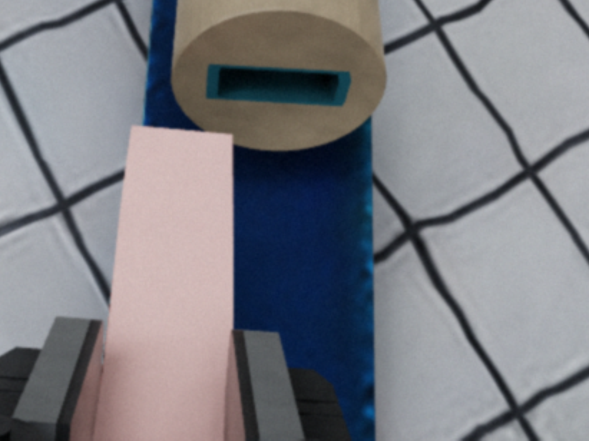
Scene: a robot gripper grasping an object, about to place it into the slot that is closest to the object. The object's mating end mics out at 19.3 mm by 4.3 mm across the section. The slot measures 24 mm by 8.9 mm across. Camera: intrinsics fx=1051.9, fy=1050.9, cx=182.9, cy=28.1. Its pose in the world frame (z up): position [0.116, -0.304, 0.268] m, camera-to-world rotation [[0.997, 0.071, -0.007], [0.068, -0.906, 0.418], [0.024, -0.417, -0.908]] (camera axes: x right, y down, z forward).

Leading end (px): (182, 135)
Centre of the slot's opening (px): (277, 85)
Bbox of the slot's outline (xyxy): [217, 67, 340, 103]
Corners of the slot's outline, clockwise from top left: (219, 67), (340, 74), (334, 103), (217, 96)
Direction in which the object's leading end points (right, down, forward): [0.05, -0.66, 0.75]
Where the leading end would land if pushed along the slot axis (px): (187, 63)

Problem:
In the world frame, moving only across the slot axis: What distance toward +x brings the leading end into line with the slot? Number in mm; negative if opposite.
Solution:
18

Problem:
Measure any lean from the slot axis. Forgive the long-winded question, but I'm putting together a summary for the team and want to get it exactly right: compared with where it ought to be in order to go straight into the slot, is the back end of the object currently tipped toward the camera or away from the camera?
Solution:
Toward

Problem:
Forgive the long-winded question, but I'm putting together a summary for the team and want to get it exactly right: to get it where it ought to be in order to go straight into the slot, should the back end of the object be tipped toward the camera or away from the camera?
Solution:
Away

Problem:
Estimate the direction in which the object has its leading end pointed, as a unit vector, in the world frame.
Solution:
[0.00, 0.92, -0.40]

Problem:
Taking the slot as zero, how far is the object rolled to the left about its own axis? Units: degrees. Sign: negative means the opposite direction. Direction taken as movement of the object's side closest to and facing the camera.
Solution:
-1

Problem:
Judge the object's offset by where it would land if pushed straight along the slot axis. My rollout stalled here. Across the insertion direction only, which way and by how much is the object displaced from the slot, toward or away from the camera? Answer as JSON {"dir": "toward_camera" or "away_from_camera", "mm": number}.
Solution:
{"dir": "toward_camera", "mm": 6}

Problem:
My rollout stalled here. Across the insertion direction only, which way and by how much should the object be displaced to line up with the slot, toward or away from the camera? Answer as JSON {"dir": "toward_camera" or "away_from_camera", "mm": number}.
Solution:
{"dir": "away_from_camera", "mm": 6}

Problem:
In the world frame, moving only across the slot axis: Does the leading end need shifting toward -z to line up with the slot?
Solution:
Yes

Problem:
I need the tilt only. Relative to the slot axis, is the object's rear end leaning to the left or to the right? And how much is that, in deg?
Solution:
0°

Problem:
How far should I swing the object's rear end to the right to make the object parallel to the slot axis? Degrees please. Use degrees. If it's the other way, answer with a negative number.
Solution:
0
